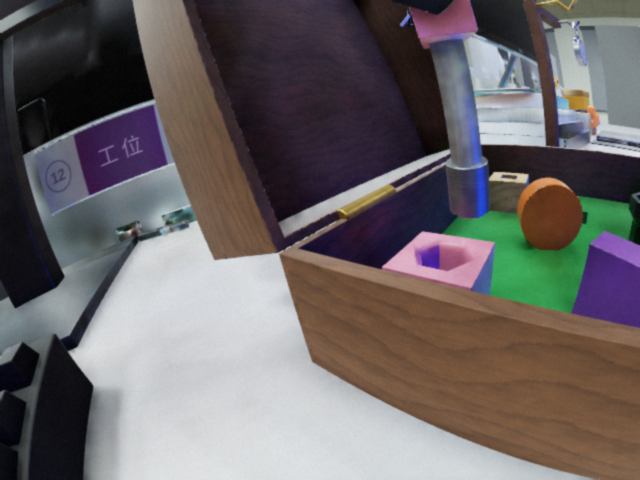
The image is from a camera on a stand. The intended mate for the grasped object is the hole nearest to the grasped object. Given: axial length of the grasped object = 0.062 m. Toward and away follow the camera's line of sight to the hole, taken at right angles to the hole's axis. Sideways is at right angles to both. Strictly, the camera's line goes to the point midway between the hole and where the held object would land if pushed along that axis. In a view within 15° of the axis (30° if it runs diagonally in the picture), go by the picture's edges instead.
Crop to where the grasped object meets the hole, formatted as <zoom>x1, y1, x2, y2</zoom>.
<zoom>350, 60, 610, 320</zoom>
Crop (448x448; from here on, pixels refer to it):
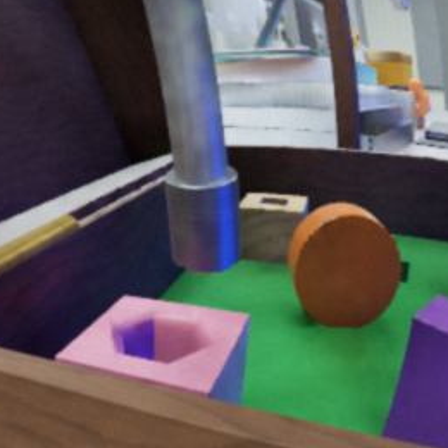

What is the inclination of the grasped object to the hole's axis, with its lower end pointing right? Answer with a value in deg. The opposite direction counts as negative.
+2

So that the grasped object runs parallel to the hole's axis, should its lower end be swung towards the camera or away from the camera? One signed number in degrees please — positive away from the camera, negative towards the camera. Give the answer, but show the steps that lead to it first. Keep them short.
If it were straight, the grasped object would be seen about 71° from end-on
It's seen about 62° from end-on
Its rear end leans 71 - 62 = 9° towards the camera, so its lower end points away from the camera
Answer: -9

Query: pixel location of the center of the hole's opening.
[160, 334]

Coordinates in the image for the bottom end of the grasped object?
[206, 256]

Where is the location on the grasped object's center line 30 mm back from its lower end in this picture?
[185, 66]

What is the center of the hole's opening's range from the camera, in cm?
8.2 cm

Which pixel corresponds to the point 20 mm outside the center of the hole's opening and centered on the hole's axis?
[155, 216]

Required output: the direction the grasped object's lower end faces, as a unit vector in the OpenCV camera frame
[0.29, 0.83, 0.48]

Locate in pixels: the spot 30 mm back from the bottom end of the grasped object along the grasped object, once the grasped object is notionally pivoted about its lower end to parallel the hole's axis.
[190, 64]

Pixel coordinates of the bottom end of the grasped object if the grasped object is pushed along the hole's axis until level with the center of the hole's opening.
[205, 324]
